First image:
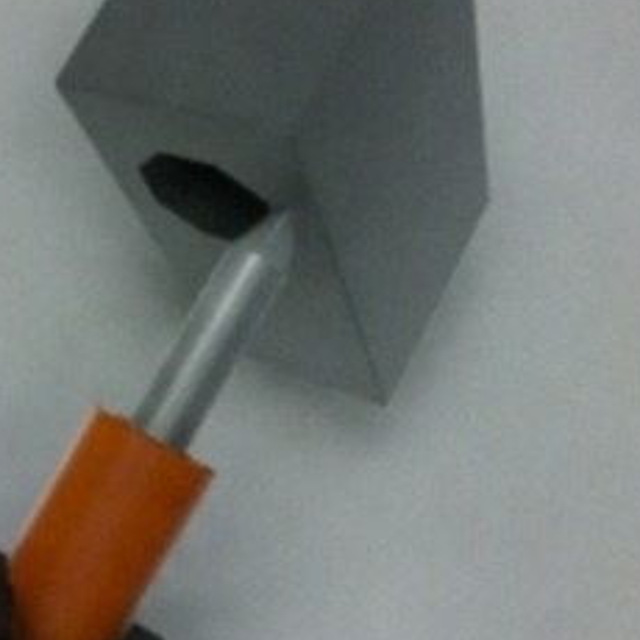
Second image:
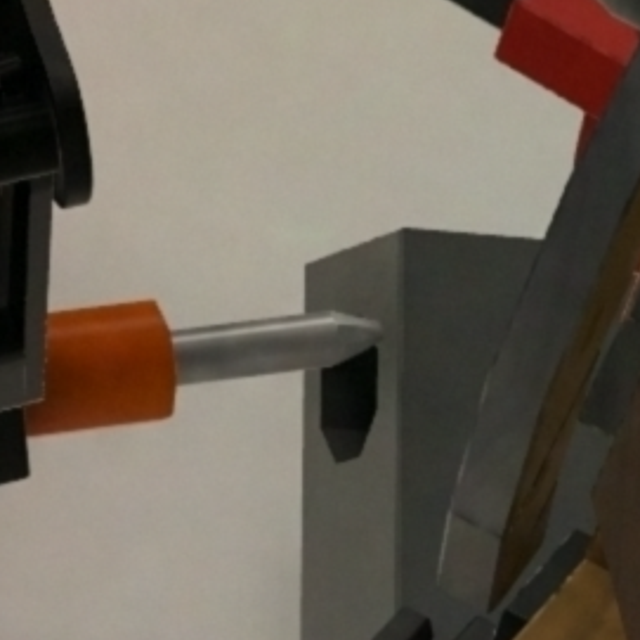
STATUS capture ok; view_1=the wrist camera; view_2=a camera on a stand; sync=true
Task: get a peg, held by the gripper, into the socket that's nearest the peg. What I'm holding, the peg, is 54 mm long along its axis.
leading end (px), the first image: (287, 209)
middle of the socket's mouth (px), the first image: (208, 202)
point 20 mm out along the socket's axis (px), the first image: (120, 357)
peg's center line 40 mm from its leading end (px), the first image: (85, 559)
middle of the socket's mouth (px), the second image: (348, 388)
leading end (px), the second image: (381, 331)
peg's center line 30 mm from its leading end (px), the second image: (124, 365)
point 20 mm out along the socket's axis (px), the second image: (184, 376)
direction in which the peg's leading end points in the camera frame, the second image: [0.93, -0.13, 0.34]
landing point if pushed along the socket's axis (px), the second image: (389, 332)
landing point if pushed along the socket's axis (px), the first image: (292, 201)
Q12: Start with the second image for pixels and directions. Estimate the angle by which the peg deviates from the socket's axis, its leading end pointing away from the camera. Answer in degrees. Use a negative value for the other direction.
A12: -5
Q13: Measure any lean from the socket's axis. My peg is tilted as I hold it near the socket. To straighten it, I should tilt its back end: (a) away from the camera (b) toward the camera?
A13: b
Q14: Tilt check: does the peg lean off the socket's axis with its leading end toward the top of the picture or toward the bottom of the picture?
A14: up
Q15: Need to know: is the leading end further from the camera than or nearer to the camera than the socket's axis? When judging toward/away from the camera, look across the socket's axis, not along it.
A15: nearer
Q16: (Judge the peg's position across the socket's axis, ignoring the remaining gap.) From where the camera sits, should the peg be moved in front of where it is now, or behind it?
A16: behind
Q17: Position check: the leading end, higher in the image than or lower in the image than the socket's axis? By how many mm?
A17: higher, 6.6 mm
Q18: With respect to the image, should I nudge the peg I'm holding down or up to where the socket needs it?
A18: down
